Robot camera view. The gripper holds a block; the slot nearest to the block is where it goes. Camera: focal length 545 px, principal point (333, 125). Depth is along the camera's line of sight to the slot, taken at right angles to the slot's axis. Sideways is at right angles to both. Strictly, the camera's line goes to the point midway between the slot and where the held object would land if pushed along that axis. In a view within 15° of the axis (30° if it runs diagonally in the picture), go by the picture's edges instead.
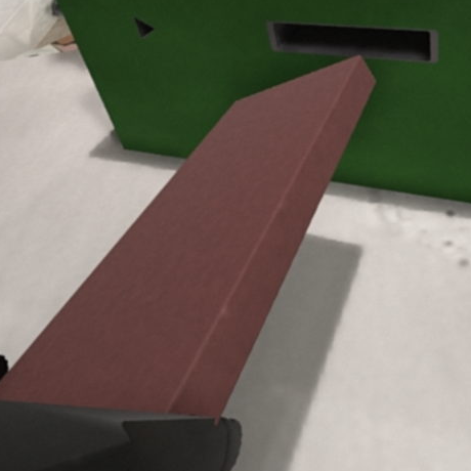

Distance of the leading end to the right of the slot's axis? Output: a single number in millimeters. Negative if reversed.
-2.8
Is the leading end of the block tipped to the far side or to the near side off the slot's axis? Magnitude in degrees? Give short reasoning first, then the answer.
If it were straight, the block would be seen about 42° from end-on
It's seen about 42° from end-on
Its tail end leans 42 - 42 = 0°
Final answer: 0 degrees
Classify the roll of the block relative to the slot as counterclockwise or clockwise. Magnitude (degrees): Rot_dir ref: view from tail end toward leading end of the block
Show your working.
Across its leading end, its midline runs from (293, 78) to (309, 103)
Matched to the slot, that would run from (299, 77) to (303, 104)
So it's rolled about 25° counterclockwise
Final answer: Counterclockwise, 25 degrees
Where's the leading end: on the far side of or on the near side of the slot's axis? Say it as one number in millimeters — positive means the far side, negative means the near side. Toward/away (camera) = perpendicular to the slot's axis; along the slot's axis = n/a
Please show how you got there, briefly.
Leading end at (301, 91), slot at (348, 41)
Gap along the axis ≈ 15.8 mm
Pushed straight in, it lands at (325, 55)
Its miss has a component of 24.3 px to the far side
Scale that way ≈ 3.43 px/mm
Offset = 24.3 / 3.43 = 7.1 mm
Final answer: 7.1
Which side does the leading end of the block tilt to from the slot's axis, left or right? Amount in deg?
0 degrees
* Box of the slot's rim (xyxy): [272, 22, 430, 61]
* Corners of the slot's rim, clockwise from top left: (272, 22), (430, 31), (430, 61), (277, 50)
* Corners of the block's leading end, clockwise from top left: (235, 100), (361, 52), (377, 80), (252, 122)
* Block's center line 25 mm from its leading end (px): (251, 164)
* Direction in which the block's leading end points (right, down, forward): [0.33, -0.60, 0.73]
